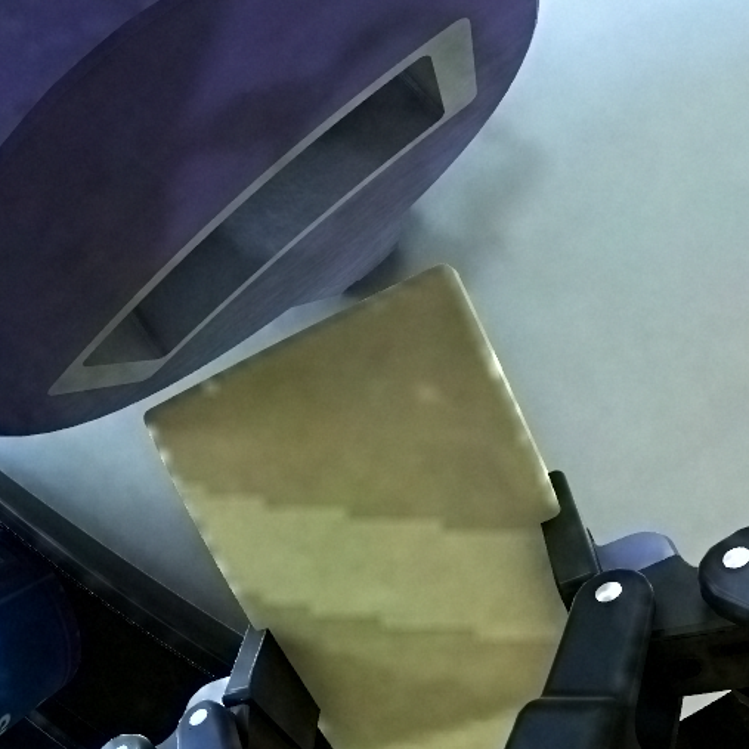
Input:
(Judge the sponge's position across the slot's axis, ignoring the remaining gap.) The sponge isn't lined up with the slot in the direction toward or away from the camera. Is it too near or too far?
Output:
Too far
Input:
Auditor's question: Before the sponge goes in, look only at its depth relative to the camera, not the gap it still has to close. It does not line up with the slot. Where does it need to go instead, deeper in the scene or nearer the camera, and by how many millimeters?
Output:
Nearer the camera, 22.9 mm
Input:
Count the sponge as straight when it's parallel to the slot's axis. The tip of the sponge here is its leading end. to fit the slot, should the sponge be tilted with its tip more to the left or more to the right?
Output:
left
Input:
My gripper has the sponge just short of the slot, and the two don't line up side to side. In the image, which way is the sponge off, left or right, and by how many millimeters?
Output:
Left, 7.9 mm
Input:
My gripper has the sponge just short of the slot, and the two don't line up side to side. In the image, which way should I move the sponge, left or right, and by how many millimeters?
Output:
Right, 7.9 mm
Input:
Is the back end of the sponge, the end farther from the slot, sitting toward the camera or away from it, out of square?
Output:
Away from it
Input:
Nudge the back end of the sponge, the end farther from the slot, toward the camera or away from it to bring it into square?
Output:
Toward the camera
